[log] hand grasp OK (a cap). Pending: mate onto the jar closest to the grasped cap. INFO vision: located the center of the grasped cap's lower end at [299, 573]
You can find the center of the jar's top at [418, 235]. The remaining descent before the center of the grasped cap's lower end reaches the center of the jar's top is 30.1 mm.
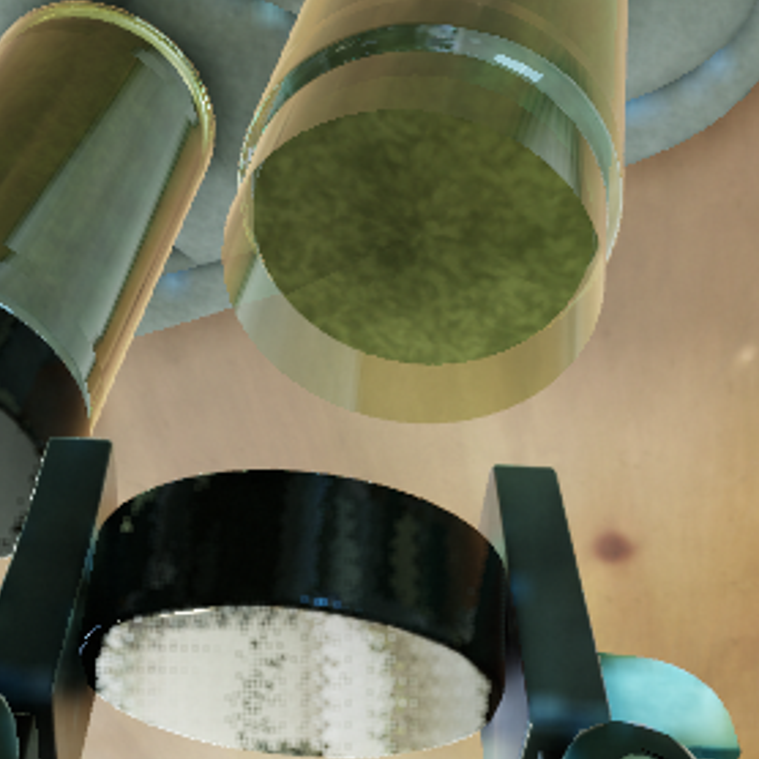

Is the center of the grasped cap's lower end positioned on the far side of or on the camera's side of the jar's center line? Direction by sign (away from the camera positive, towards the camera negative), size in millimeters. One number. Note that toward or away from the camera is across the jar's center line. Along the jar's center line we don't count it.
24.6
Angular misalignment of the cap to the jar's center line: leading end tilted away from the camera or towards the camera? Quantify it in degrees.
12° towards
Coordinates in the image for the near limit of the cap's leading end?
[326, 471]
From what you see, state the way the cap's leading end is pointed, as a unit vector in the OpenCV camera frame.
[0.10, -0.86, 0.50]
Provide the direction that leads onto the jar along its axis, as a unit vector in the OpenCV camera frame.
[0.20, -0.72, 0.67]
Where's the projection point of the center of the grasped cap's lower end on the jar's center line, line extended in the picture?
[377, 422]
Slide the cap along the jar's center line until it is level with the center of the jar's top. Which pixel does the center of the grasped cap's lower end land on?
[345, 388]
